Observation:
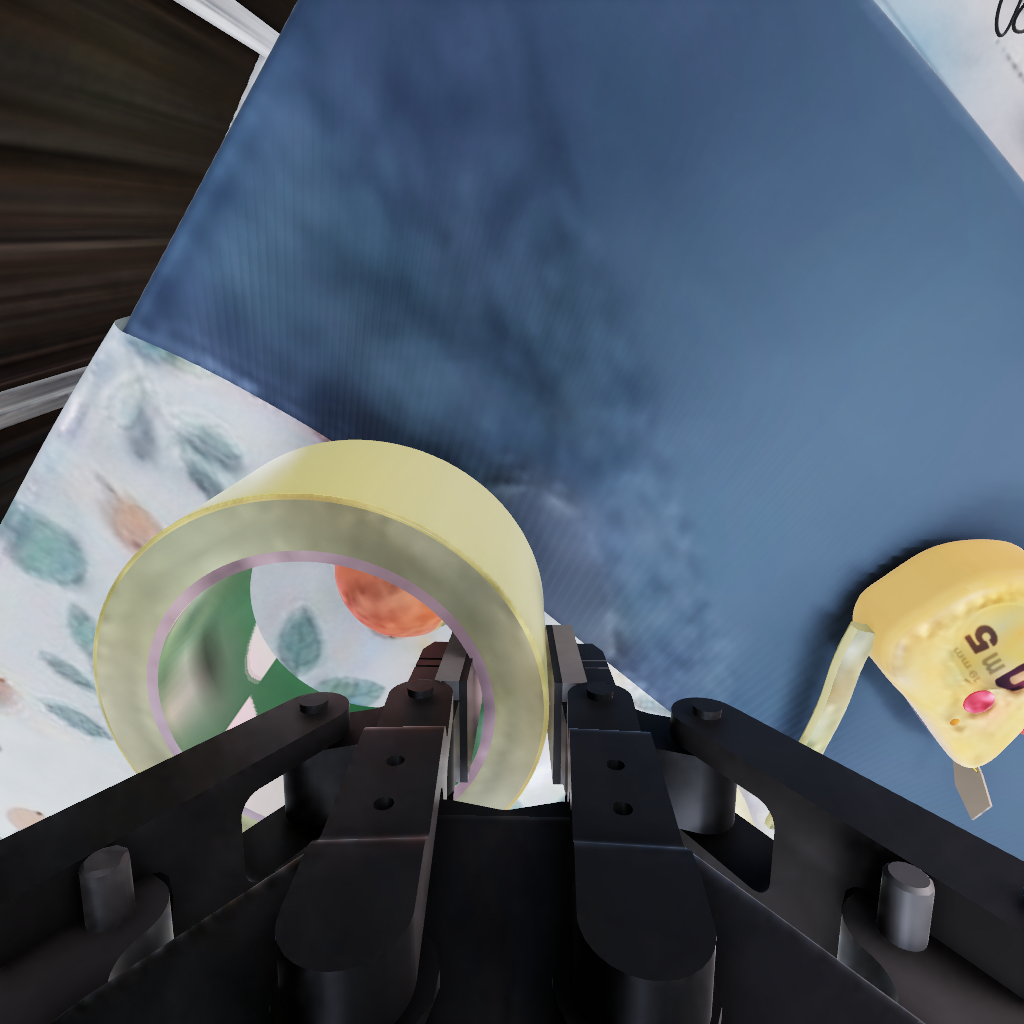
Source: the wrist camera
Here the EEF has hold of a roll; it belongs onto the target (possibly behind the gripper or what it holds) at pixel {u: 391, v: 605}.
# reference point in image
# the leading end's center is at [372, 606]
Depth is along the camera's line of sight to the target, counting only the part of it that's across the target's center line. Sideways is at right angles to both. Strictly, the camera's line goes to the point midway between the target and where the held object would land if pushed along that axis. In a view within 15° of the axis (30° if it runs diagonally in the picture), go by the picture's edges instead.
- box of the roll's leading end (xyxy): [201, 439, 543, 743]
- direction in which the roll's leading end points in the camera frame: [0.02, -0.34, 0.94]
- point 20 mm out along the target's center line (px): [377, 645]
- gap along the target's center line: 6 mm
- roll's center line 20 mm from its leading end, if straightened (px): [354, 648]
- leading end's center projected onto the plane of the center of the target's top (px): [377, 594]
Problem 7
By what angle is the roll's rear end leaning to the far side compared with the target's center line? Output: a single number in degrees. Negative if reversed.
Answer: -5
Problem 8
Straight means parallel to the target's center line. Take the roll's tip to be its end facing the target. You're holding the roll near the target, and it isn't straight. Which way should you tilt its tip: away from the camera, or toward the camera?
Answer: toward
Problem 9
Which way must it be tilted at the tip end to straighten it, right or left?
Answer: left
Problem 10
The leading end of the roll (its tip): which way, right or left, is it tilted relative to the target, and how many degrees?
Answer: Right, 2°
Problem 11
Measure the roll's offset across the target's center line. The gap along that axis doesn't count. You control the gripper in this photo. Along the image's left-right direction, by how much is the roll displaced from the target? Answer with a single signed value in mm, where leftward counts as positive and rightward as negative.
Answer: +5 mm
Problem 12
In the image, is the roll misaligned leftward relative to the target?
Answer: Yes
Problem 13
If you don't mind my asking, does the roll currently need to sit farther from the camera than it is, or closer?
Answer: farther
